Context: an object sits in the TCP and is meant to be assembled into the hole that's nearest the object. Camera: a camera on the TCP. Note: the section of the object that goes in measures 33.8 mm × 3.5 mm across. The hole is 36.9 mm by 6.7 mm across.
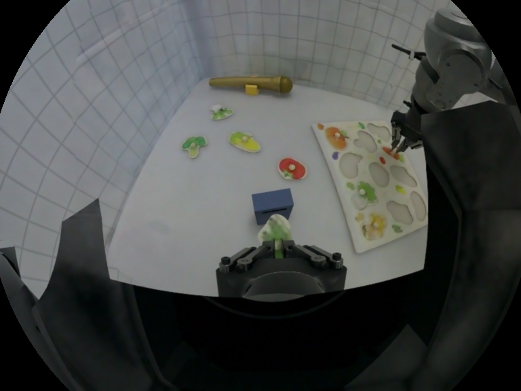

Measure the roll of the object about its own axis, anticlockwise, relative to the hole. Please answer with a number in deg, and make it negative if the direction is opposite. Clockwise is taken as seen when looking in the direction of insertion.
11
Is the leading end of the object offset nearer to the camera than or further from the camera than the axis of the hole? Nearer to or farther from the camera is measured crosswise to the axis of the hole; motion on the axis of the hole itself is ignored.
Nearer
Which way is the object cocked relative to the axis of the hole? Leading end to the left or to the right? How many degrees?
6 degrees right
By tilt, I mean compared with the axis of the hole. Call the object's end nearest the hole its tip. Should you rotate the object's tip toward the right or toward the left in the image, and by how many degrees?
Toward the left, 6°
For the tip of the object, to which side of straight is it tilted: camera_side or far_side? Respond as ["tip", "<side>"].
["tip", "camera_side"]
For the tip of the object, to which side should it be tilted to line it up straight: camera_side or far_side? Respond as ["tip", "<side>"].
["tip", "far_side"]
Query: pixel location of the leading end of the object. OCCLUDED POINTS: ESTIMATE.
(275, 214)
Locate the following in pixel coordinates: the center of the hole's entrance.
(274, 210)
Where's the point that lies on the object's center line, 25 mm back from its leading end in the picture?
(277, 233)
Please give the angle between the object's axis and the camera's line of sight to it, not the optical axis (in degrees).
84
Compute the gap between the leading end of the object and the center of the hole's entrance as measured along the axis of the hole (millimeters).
10.6
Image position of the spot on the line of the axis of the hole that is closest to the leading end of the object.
(275, 217)
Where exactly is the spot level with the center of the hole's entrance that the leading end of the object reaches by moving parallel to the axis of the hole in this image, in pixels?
(274, 206)
